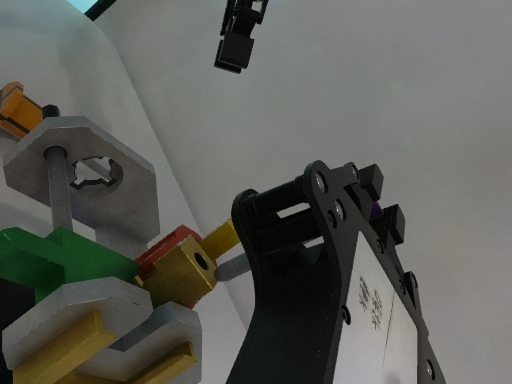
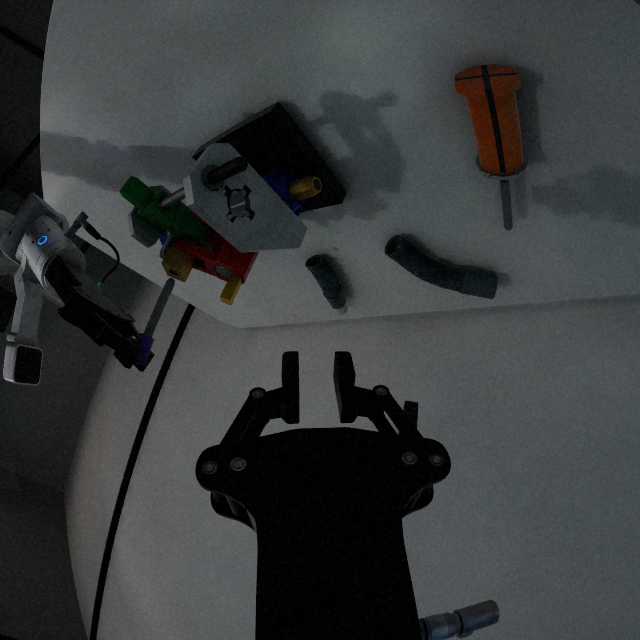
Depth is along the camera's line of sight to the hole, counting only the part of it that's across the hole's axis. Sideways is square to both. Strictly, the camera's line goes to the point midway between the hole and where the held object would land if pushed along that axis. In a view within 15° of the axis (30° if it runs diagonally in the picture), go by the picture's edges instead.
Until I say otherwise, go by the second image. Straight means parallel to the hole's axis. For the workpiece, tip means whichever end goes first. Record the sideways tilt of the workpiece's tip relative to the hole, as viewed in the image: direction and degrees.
Left, 2°
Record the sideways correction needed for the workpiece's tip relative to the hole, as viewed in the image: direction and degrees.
Right, 2°
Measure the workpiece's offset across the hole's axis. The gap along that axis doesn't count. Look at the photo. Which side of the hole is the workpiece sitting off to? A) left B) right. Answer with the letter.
B
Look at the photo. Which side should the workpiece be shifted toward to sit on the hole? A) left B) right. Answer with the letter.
A
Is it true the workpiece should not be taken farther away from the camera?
Yes
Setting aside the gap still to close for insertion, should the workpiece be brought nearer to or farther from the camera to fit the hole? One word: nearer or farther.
nearer
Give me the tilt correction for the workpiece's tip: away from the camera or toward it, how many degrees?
Away from the camera, 9°
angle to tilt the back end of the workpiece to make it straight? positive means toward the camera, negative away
+9°
